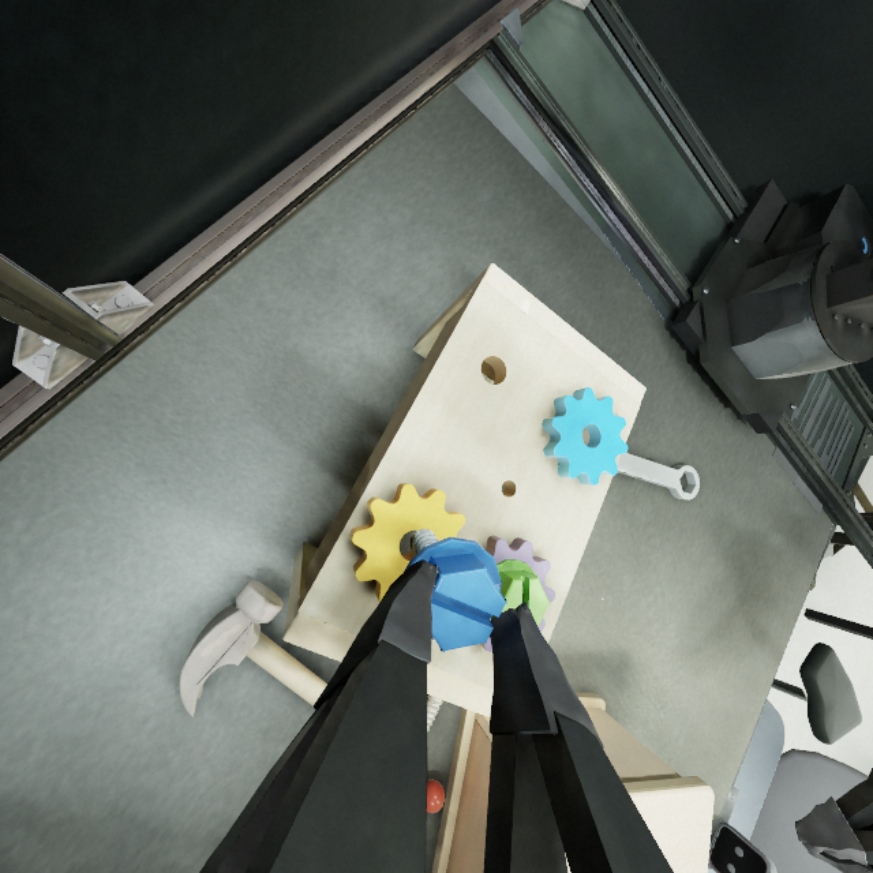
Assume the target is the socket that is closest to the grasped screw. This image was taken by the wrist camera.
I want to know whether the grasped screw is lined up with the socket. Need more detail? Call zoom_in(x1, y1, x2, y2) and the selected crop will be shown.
zoom_in(350, 460, 490, 600)
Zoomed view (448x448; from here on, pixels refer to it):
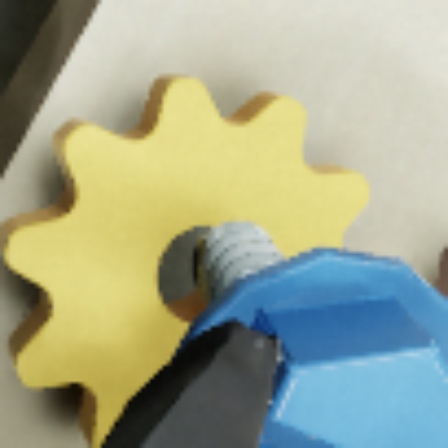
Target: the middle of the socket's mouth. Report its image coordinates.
(203, 274)
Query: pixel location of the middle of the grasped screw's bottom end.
(229, 258)
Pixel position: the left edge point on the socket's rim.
(156, 278)
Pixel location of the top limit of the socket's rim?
(204, 225)
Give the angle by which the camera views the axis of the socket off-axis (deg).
21.2 degrees
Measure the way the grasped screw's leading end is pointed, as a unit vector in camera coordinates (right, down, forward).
[-0.26, -0.08, 0.96]
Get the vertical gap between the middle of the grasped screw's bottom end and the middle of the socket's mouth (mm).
2 mm
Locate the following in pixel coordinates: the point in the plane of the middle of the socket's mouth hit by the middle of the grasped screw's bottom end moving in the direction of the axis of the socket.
(226, 256)
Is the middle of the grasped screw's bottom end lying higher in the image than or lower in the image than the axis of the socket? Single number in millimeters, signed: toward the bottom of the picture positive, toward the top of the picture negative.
-2
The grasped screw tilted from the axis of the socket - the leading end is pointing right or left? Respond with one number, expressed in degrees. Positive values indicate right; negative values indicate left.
5.5
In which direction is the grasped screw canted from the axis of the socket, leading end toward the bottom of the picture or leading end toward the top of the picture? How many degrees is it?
up, 8.2 degrees
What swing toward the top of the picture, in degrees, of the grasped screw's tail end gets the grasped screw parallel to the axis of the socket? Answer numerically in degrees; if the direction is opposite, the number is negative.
8.2
